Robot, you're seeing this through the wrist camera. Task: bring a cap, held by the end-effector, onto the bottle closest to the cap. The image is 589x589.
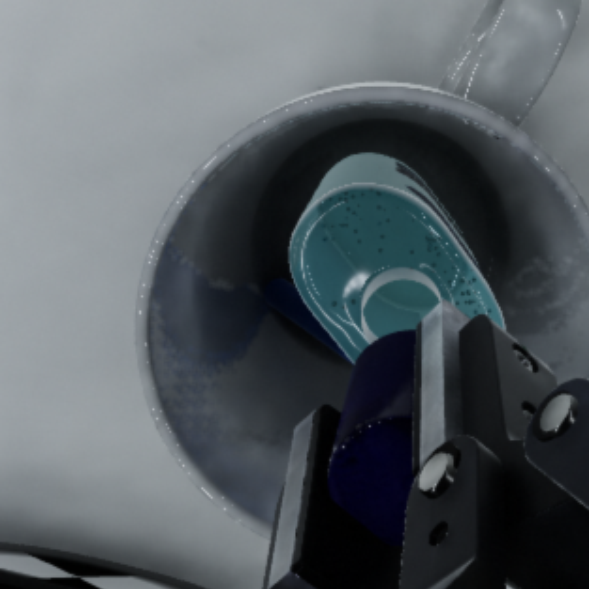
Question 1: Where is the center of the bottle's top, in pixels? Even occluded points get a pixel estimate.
(404, 306)
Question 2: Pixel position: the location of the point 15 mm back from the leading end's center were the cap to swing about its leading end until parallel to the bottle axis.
(418, 417)
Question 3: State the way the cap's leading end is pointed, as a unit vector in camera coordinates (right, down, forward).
[0.02, -0.34, 0.94]
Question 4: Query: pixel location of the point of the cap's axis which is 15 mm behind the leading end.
(409, 439)
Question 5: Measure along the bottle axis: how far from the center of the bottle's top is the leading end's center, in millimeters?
Hard to tell from nearly end-on: probably 12 to 33 mm. A side view would settle it.
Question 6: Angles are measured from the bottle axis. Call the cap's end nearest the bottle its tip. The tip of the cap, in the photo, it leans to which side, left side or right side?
right
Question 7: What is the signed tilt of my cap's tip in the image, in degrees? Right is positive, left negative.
5°
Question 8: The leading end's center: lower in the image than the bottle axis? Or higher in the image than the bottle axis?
lower
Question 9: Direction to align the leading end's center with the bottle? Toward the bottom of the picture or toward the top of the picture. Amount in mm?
8.5 mm up
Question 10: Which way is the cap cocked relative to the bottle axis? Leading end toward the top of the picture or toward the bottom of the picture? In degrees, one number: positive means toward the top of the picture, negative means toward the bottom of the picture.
+14
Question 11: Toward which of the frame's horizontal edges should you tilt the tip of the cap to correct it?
Toward the bottom edge
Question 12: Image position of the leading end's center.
(415, 387)
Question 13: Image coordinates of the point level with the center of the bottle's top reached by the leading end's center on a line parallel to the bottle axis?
(411, 349)
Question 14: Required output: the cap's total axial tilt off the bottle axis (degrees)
15
